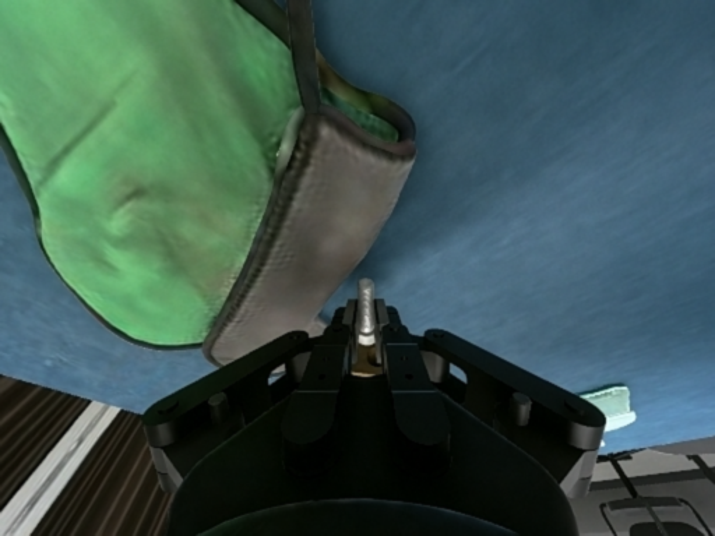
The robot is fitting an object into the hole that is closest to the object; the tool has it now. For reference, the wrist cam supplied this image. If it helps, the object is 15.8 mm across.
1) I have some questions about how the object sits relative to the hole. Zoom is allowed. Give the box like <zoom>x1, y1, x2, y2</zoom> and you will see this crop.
<zoom>290, 270, 440, 420</zoom>
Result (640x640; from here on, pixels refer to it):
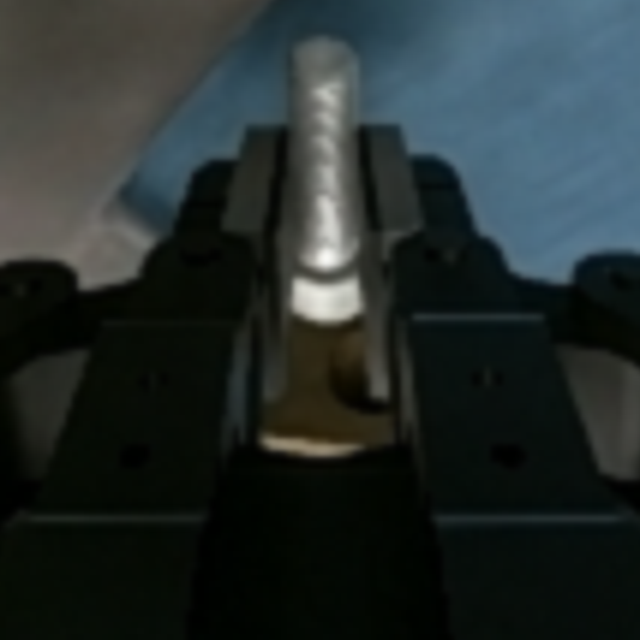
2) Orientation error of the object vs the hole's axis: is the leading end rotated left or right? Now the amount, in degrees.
7 deg left
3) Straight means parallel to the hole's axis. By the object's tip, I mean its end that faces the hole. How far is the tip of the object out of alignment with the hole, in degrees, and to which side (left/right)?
7 degrees, left
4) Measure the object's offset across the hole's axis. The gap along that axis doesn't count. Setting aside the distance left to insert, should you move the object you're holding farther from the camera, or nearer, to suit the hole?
Nearer
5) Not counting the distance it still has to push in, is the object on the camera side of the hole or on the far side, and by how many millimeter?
On the far side, 3.2 mm.
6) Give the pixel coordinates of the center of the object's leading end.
(326, 284)
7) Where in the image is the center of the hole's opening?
(374, 369)
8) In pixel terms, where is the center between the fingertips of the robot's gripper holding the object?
(324, 206)
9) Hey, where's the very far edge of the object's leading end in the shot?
(318, 247)
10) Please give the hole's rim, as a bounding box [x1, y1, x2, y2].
[326, 327, 422, 414]
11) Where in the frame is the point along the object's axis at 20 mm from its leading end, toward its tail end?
(324, 202)
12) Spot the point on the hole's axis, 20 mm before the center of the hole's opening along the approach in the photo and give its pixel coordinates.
(360, 302)
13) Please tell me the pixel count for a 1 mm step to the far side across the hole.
5.2
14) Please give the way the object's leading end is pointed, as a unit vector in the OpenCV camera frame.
[0.04, 0.80, 0.60]
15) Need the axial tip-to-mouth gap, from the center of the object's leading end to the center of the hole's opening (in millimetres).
22.1
